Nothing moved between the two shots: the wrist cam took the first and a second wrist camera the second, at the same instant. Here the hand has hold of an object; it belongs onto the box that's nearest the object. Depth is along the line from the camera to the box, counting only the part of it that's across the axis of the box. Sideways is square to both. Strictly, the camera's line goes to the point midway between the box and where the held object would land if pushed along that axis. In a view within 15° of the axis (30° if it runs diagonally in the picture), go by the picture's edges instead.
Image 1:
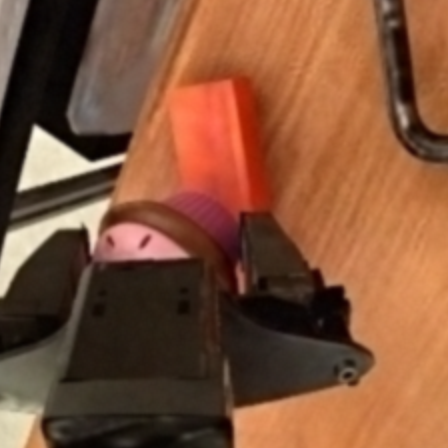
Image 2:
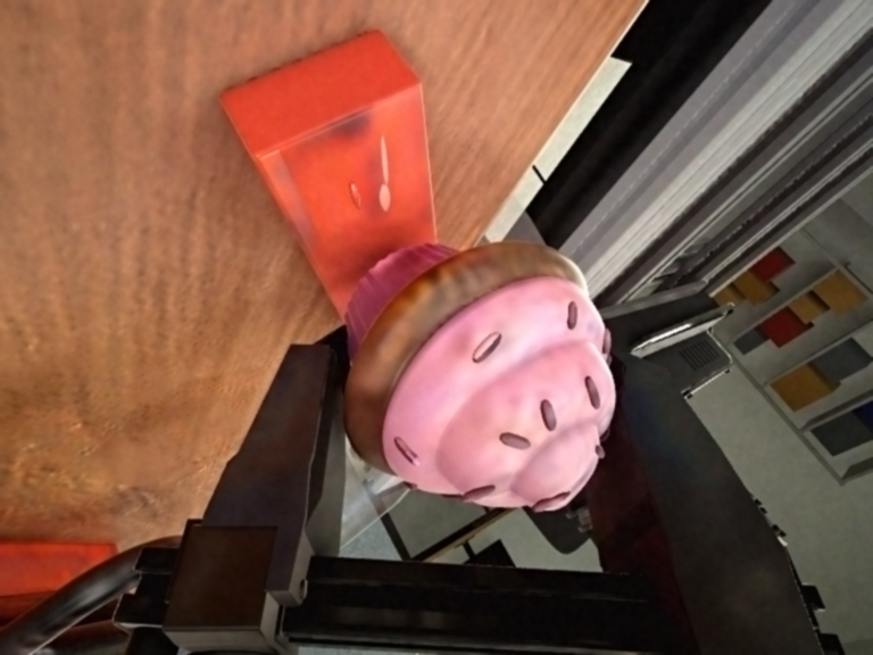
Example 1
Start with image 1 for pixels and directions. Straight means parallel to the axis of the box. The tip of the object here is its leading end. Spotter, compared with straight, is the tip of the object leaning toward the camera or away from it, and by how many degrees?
Toward the camera, 13°

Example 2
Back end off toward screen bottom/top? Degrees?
Toward screen bottom, 16°

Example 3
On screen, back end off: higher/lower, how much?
Lower, 16°

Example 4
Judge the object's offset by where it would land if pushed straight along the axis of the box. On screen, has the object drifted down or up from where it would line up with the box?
Down

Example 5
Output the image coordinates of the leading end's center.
(205, 226)

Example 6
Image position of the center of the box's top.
(218, 212)

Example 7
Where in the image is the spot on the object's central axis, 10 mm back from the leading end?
(190, 243)

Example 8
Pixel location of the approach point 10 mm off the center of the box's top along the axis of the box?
(204, 219)

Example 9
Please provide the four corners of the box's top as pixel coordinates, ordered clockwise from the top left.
(164, 90), (231, 78), (271, 331), (204, 328)

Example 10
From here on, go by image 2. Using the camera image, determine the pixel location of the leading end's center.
(406, 304)

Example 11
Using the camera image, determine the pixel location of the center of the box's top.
(386, 272)

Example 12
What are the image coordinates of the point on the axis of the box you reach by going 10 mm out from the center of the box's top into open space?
(407, 306)

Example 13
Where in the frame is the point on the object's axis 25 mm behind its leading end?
(473, 377)

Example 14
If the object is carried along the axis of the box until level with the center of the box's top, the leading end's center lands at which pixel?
(384, 267)

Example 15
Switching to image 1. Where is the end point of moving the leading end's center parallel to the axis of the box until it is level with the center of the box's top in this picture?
(219, 218)

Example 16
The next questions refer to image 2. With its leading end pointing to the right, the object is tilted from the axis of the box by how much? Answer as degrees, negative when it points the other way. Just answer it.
-8

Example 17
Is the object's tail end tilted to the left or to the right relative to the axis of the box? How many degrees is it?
8° right
